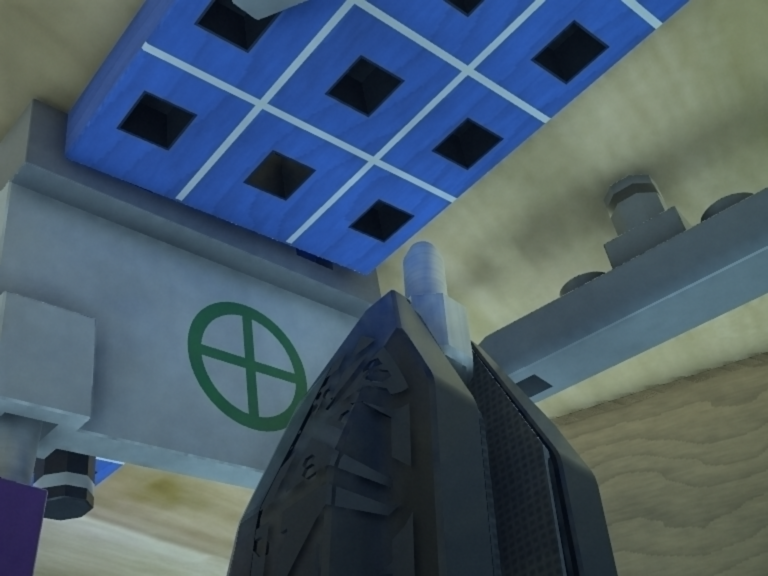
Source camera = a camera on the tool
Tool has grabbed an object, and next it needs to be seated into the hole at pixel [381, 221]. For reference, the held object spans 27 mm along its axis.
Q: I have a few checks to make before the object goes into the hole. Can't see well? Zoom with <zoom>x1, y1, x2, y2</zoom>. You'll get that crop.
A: <zoom>220, 20, 580, 380</zoom>
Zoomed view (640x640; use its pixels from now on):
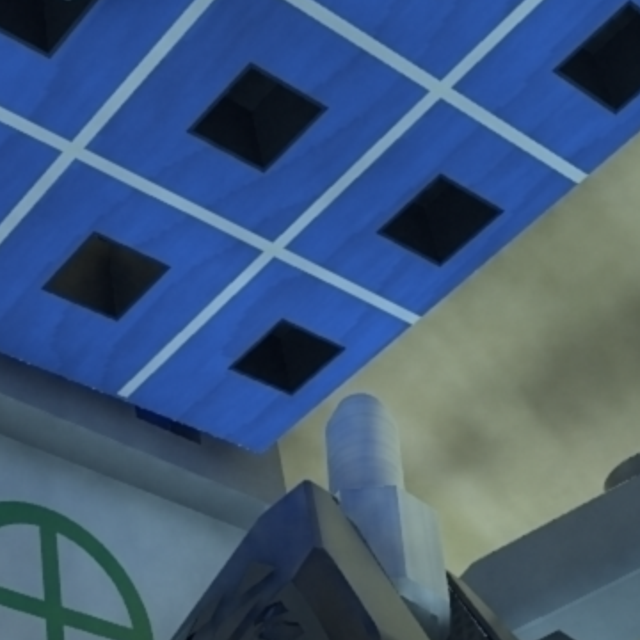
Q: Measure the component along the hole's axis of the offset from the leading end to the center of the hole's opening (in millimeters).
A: 14.6
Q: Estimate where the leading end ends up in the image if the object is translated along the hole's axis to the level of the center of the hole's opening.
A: (332, 291)
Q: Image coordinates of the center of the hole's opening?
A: (287, 358)
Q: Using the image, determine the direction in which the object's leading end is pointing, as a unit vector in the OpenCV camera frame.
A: [-0.03, -0.68, 0.73]
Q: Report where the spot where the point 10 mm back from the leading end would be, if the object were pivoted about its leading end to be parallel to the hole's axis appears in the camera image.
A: (379, 499)
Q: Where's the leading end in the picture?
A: (359, 409)
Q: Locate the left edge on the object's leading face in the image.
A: (330, 413)
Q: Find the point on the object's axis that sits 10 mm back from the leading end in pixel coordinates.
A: (366, 485)
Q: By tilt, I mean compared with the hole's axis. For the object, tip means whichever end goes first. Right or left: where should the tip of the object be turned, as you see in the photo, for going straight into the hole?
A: left
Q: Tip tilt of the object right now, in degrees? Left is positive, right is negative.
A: -5°
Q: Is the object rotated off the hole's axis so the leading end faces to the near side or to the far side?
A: Far side
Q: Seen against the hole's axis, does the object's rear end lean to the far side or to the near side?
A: Near side
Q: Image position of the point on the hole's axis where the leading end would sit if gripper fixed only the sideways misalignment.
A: (310, 474)
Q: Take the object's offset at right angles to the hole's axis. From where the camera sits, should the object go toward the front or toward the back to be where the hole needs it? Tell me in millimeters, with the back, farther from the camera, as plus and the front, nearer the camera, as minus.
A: +8.3 mm
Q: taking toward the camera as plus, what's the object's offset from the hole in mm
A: +8.3 mm
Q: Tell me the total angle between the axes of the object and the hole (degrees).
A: 13
